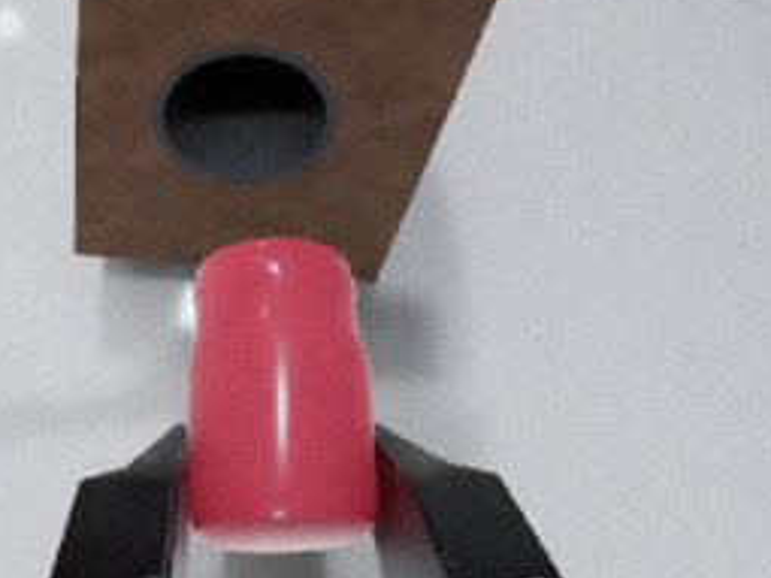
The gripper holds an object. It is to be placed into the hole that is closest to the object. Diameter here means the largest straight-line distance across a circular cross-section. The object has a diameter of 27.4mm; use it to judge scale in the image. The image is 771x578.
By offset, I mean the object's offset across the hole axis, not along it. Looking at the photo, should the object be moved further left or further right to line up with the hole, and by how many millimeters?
Further left, 4 mm
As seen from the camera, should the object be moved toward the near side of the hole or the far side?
near
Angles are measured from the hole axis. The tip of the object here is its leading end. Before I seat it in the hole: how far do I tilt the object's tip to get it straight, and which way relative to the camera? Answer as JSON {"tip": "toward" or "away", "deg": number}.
{"tip": "away", "deg": 14}
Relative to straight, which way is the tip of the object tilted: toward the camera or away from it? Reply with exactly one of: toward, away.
toward
